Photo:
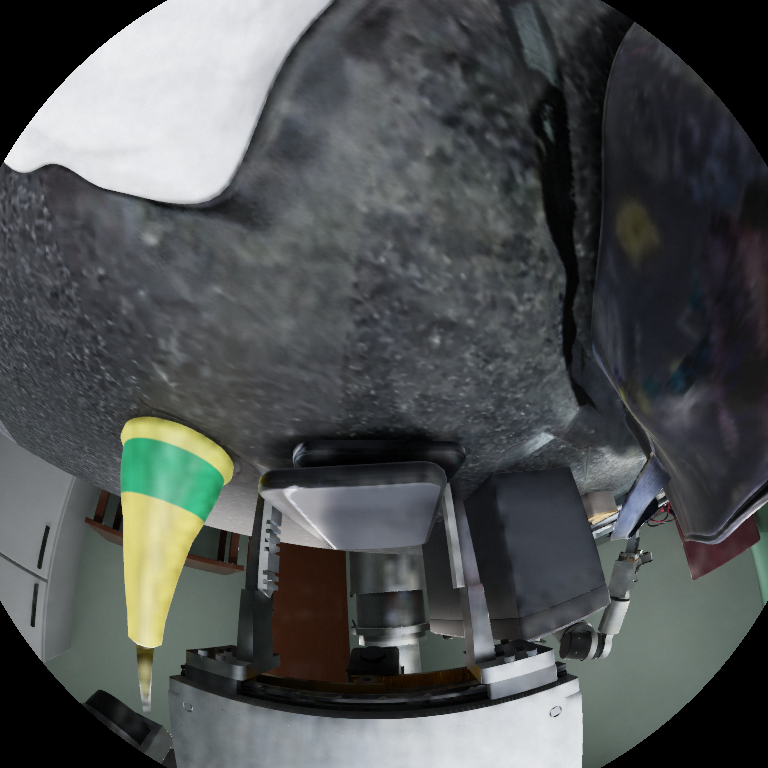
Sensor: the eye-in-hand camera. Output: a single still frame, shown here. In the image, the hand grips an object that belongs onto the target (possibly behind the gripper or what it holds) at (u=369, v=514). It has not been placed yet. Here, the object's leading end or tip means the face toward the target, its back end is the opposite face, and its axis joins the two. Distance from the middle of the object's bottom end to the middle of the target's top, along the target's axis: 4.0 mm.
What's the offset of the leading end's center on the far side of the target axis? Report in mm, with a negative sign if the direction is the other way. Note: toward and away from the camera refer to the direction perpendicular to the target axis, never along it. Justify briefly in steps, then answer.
Leading end at x=367, y=514, target at x=369, y=514
Gap along the axis ≈ 4.0 mm
Pushed straight on, it lands at x=367, y=508
Its miss has a component of 6.4 px towards the camera
Scale that way ≈ 0.51 px/mm
Offset = 6.4 / 0.51 = 12.5 mm
Answer: -12.5
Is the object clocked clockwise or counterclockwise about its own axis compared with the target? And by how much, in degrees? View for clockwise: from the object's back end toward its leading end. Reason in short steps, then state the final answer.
Across its leading end, its midline runs from x=307, y=516 to x=430, y=509
Matched to the target, that would run from x=304, y=513 to x=428, y=513
So it's rolled about 12° counterclockwise
Answer: 12° counterclockwise
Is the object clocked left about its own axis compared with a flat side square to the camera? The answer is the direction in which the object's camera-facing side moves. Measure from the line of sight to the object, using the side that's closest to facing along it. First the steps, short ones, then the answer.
Across its leading end, its midline runs from x=307, y=516 to x=430, y=509
Square to the camera, that would run from x=305, y=514 to x=430, y=511
So it's rolled about 6° left
Answer: yes
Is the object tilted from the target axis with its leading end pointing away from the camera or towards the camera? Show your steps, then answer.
If it were straight, the object would be seen about 73° from end-on
It's seen about 75° from end-on
Its back end leans 75 - 73 = 2° away from the camera, so its leading end points towards the camera
Answer: towards
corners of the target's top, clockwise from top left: x=294, y=456, x=469, y=457, x=403, y=538, x=317, y=539
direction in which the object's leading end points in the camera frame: [-0.05, -0.77, 0.64]
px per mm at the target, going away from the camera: 0.5
